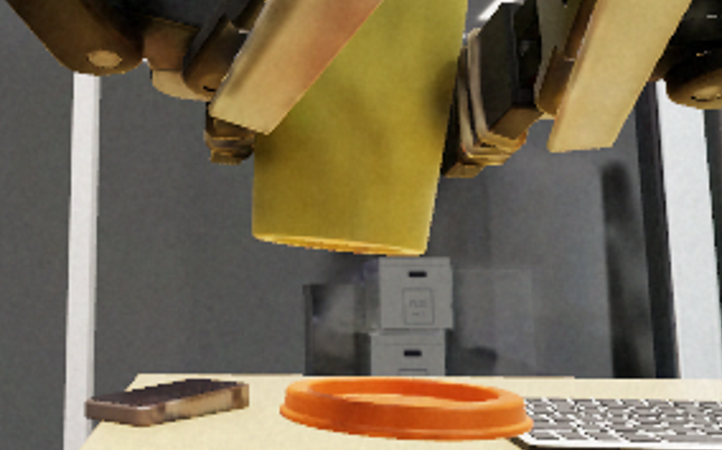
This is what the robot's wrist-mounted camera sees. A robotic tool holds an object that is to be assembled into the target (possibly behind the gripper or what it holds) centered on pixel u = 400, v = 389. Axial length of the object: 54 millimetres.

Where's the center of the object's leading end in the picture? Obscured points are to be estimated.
(336, 246)
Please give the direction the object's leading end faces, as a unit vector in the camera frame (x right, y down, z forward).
[-0.11, 0.99, -0.11]
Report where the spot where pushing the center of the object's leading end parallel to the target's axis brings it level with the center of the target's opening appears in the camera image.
(339, 393)
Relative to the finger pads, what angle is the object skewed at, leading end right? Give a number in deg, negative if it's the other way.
-3
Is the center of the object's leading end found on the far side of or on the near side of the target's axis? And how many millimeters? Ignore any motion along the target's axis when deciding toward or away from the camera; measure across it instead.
Can't tell exactly from this view: probably between 19 mm to the near side and 2 mm to the near side. A closer look or another angle would help.
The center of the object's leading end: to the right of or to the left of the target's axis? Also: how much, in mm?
left, 13 mm
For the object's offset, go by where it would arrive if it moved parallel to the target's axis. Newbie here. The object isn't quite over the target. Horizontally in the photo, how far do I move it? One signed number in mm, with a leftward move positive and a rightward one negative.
-13 mm
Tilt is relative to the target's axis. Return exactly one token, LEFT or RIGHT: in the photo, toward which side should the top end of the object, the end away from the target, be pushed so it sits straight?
LEFT
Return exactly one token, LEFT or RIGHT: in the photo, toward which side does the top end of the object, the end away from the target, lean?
RIGHT
